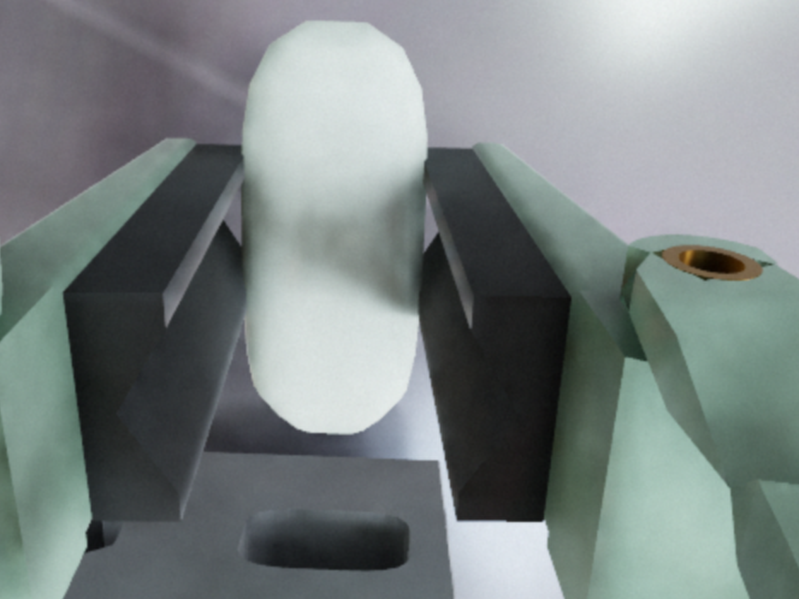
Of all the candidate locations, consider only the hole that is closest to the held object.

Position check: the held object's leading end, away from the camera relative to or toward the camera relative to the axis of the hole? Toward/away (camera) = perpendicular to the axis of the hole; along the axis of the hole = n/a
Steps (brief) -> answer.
Leading end at [330, 427], hole at [325, 538]
Gap along the axis ≈ 17.8 mm
Pushed straight in, it lands at [329, 530]
Its miss has a component of 7.8 px away from the camera
Scale that way ≈ 4.37 px/mm
Offset = 7.8 / 4.37 = 1.8 mm
So: Away

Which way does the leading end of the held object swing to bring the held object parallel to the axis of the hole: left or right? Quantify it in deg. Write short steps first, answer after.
Leading end at [330, 427]
50 mm back along its center line: [336, 85]
If it were straight, that would be at [333, 85]
The difference has a component of 3.1 px right
At about 7.62 px/mm, that's 3.1 / 7.62 = 0.4 mm
Its back end leans asin(0.4 / 50) = 0° that way
So: 0 degrees

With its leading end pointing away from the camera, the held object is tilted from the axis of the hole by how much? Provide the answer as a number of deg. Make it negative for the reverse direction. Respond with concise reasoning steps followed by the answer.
If it were straight, the held object would be seen about 59° from end-on
It's seen about 61° from end-on
Its back end leans 61 - 59 = 2° away from the camera, so its leading end points toward the camera
So: -2

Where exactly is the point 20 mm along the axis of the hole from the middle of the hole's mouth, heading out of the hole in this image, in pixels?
[326, 420]

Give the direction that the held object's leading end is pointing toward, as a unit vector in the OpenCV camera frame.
[-0.03, 0.97, 0.23]
